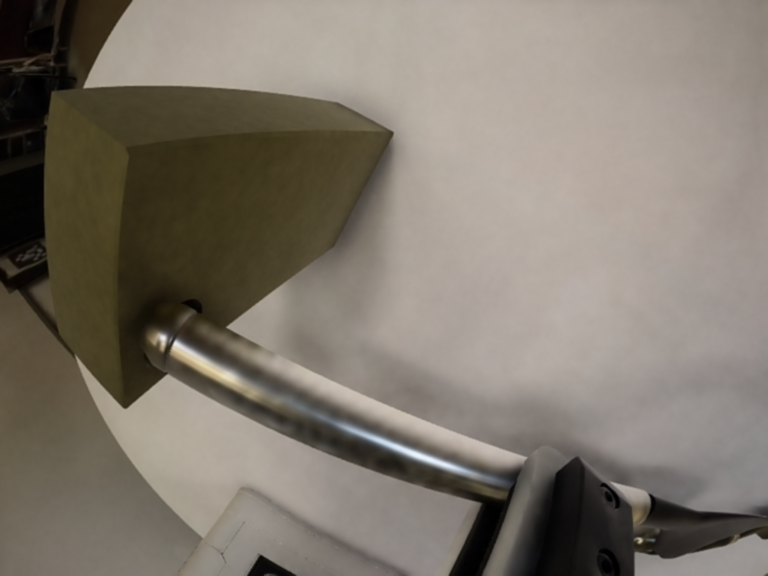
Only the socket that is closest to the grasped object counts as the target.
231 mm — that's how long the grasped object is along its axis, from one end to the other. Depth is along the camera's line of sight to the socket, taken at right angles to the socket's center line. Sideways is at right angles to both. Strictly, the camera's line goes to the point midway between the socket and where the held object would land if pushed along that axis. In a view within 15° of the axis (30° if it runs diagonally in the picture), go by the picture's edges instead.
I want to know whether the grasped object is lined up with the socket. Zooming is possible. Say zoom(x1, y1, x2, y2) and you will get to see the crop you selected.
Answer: zoom(0, 170, 380, 550)
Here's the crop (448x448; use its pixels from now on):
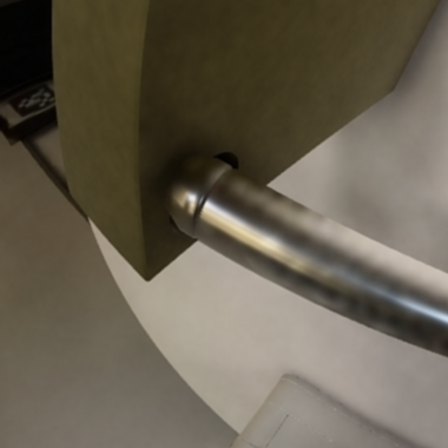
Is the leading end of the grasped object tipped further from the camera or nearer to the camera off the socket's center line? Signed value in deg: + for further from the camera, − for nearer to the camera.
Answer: -6
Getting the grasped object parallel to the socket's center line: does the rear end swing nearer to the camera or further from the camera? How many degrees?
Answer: nearer, 6 degrees
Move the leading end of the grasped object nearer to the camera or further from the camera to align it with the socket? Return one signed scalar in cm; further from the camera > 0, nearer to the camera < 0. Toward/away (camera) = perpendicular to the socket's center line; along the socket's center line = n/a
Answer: +1.08
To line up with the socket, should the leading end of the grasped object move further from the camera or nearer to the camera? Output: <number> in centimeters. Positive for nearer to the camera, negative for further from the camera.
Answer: -1.08
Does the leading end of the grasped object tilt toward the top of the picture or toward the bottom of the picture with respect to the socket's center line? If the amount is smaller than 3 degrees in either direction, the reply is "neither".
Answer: down
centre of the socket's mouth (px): (205, 193)
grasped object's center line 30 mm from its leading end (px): (372, 295)
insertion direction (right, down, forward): [-0.84, -0.55, 0.03]
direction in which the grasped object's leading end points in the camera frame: [-0.87, -0.48, -0.11]
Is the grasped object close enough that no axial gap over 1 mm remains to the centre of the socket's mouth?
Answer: yes
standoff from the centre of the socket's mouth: 0.03 cm
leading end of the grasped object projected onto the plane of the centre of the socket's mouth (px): (175, 177)
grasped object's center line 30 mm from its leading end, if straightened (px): (358, 321)
